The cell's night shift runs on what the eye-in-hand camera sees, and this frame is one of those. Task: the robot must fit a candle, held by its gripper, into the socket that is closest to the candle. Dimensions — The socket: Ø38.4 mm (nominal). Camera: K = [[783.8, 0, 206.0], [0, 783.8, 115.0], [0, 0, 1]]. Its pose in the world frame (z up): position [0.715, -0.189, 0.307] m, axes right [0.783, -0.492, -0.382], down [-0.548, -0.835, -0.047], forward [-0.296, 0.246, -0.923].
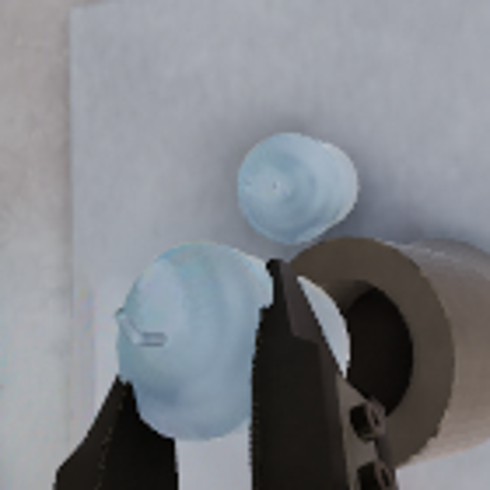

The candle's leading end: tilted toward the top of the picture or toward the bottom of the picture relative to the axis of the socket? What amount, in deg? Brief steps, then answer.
Leading end at (285, 348)
50 mm back along its center line: (161, 334)
If it were straight, that would be at (136, 350)
The difference has a component of 15.1 px toward the top of the picture
At about 5.54 px/mm, that's 15.1 / 5.54 = 2.7 mm
Its rear end leans asin(2.7 / 50) = 3° that way, so its leading end points toward the bottom of the picture
=> Down, 3°

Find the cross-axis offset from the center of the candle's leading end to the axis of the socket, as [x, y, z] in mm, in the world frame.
[-2.8, 0.1, -0.5]

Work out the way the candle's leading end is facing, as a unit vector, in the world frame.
[0.04, -0.31, -0.95]

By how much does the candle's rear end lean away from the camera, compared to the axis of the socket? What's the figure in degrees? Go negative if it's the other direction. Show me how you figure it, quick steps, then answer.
If it were straight, the candle would be seen about 34° from end-on
It's seen about 28° from end-on
Its rear end leans 34 - 28 = 6° nearer to the camera, so its leading end points further from the camera
=> -6

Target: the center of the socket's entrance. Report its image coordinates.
(346, 351)

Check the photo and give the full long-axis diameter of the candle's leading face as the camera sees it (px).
146 px

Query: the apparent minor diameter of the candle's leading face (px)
125 px

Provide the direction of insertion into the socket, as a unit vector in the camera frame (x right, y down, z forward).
[0.64, 0.21, 0.74]

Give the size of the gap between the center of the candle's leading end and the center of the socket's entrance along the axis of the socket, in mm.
32.6 mm

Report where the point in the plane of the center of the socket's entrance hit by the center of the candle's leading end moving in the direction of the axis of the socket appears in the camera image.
(355, 347)
